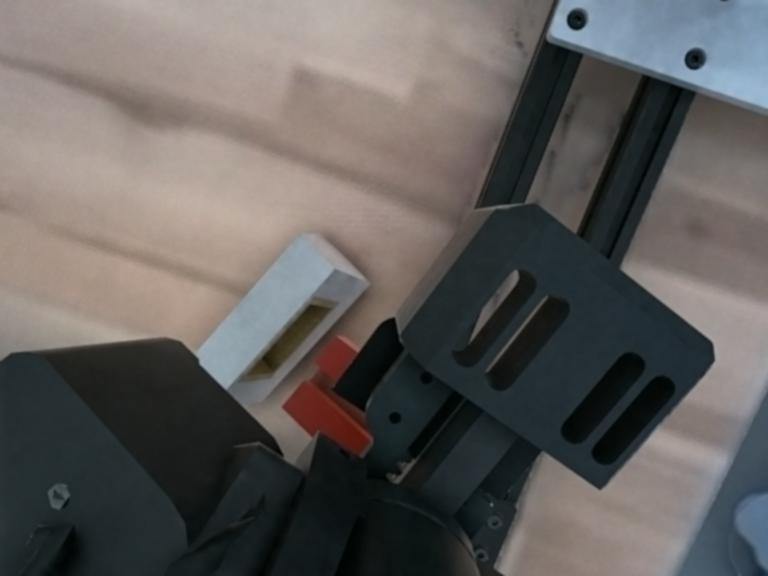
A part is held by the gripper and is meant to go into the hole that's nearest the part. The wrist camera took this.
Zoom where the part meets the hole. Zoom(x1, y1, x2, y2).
zoom(210, 240, 420, 450)
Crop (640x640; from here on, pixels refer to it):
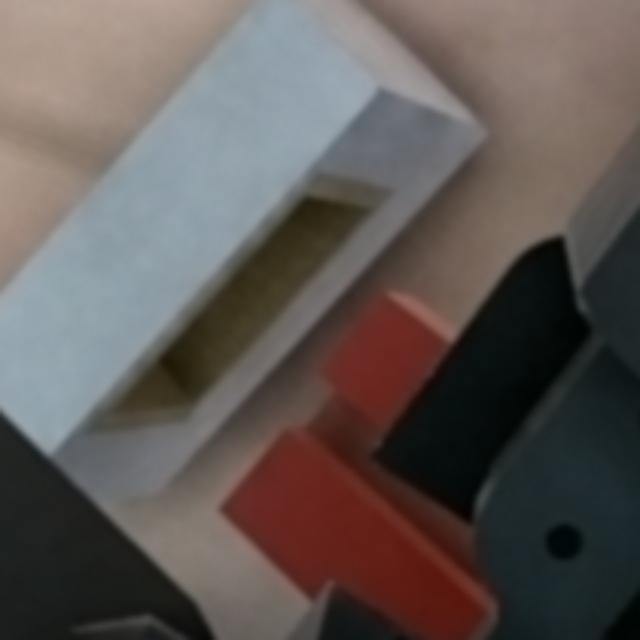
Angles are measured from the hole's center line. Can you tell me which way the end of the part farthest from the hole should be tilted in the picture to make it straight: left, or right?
Left
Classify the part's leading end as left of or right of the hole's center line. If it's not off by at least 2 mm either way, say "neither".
neither
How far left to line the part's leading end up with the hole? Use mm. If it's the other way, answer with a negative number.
-0.2
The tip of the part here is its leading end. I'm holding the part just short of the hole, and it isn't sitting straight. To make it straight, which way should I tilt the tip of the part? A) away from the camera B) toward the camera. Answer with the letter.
A
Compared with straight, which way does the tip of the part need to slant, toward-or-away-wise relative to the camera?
Away from the camera
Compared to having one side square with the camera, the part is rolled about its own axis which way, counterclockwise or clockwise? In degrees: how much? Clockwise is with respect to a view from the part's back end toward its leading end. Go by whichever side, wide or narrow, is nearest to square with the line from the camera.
counterclockwise, 13 deg
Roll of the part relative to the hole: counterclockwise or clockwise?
clockwise
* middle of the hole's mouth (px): (245, 307)
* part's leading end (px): (316, 395)
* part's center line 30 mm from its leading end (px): (465, 525)
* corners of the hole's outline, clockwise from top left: (305, 194), (373, 208), (193, 405), (107, 414)
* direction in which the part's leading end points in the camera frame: [-0.77, -0.60, 0.23]
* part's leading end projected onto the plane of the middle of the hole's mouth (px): (244, 308)
